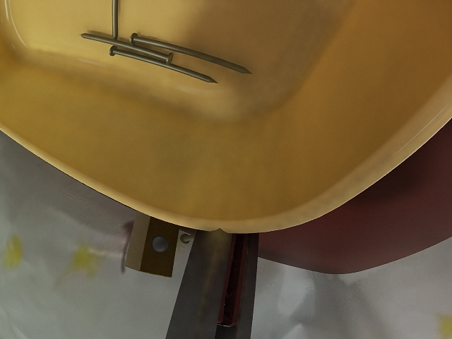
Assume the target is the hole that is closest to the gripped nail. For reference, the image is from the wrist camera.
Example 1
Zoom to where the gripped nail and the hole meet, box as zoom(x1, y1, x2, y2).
zoom(130, 170, 230, 270)
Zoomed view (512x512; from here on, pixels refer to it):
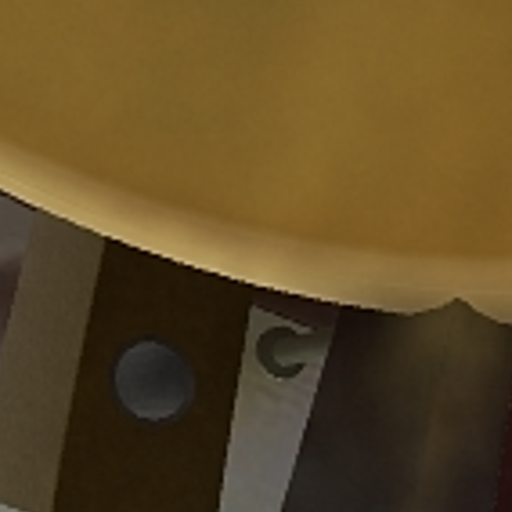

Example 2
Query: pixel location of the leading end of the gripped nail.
(279, 353)

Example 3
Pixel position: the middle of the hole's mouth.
(152, 380)

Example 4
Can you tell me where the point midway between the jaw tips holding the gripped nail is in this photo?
(505, 278)

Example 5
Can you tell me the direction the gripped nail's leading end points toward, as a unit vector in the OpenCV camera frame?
[-0.60, 0.38, 0.71]

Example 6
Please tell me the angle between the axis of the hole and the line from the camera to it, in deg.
19 degrees

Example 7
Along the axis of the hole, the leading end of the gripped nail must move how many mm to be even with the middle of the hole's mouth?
16.2 mm

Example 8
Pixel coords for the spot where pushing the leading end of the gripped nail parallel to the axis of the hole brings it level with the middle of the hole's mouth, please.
(222, 363)

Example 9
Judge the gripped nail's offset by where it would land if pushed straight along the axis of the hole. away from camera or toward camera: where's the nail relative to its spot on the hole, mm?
away from camera, 9.6 mm

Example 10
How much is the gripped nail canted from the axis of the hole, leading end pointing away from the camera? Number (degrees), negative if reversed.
0

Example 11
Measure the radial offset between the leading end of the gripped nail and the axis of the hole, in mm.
9.7 mm
